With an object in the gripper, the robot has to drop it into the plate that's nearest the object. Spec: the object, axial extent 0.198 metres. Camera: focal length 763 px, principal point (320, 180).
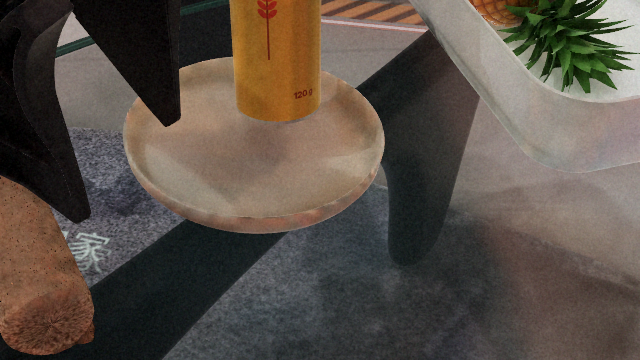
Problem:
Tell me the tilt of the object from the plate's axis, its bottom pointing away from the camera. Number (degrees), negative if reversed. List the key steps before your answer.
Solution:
Bottom at (278, 104)
50 mm back along its center line: (276, 43)
If it were straight, that would be at (279, 49)
The difference has a component of 6.2 px away from the camera
At about 0.75 px/mm, that's 6.2 / 0.75 = 8.3 mm
Its top leans asin(8.3 / 50) = 10° that way, so its bottom points toward the camera
=> -10
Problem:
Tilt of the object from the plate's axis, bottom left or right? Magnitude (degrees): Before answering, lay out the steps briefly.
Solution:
Bottom at (278, 104)
50 mm back along its center line: (276, 43)
If it were straight, that would be at (279, 49)
The difference has a component of 2.4 px left
At about 1.36 px/mm, that's 2.4 / 1.36 = 1.8 mm
Its top leans asin(1.8 / 50) = 2° that way, so its bottom points right
=> 2° right
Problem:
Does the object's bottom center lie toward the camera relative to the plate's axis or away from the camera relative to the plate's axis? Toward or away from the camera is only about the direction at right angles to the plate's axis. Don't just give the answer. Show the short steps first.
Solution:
Bottom at (278, 104), plate at (254, 127)
Gap along the axis ≈ 14.2 mm
Pushed straight in, it lands at (278, 118)
Its miss has a component of 9.3 px away from the camera
Scale that way ≈ 0.8 px/mm
Offset = 9.3 / 0.8 = 11.6 mm
=> Away
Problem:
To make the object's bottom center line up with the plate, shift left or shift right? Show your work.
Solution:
Bottom at (278, 104), plate at (254, 127)
Gap along the axis ≈ 14.2 mm
Pushed straight in, it lands at (278, 118)
Its miss has a component of 23.7 px right
Scale that way ≈ 1.28 px/mm
Offset = 23.7 / 1.28 = 18.5 mm
=> Left
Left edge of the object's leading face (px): (236, 105)
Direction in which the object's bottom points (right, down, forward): [0.00, 0.83, 0.55]
